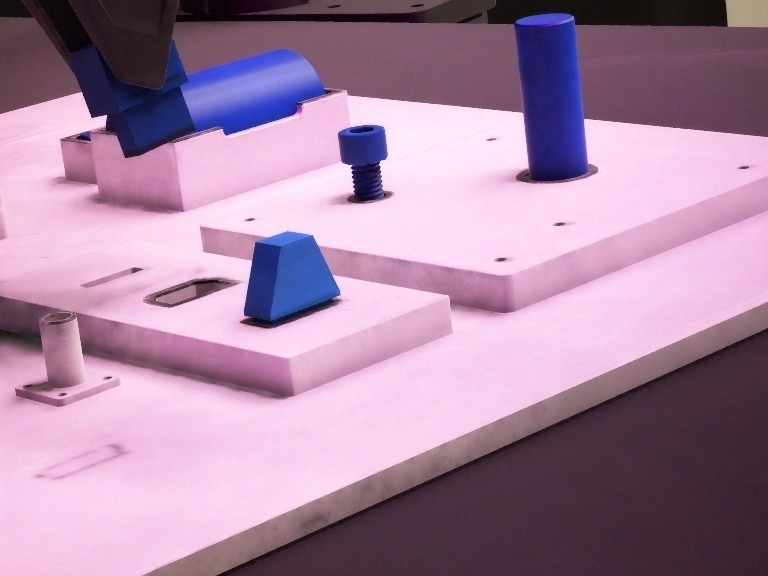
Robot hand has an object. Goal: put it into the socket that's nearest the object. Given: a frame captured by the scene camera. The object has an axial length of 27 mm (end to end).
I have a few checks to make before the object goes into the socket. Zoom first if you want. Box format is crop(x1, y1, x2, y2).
crop(0, 0, 380, 380)
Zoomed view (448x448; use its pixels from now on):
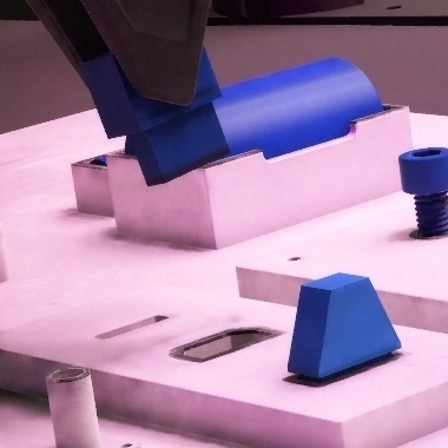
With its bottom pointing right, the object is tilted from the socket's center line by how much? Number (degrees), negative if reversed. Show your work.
Bottom at (185, 170)
10 mm back along its center line: (167, 122)
If it were straight, that would be at (178, 120)
The difference has a component of 10.9 px left
At about 5.15 px/mm, that's 10.9 / 5.15 = 2.1 mm
Its top leans asin(2.1 / 10) = 12° that way, so its bottom points right
=> 12
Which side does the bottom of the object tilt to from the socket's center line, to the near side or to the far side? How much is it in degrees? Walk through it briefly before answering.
Bottom at (185, 170)
10 mm back along its center line: (167, 122)
If it were straight, that would be at (178, 120)
The difference has a component of 0.8 px to the far side
At about 0.97 px/mm, that's 0.8 / 0.97 = 0.8 mm
Its top leans asin(0.8 / 10) = 5° that way, so its bottom points to the near side
=> 5° to the near side
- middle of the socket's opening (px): (222, 343)
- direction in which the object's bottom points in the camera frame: [0.33, 0.92, 0.20]
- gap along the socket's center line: 35.4 mm
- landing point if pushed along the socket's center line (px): (209, 343)
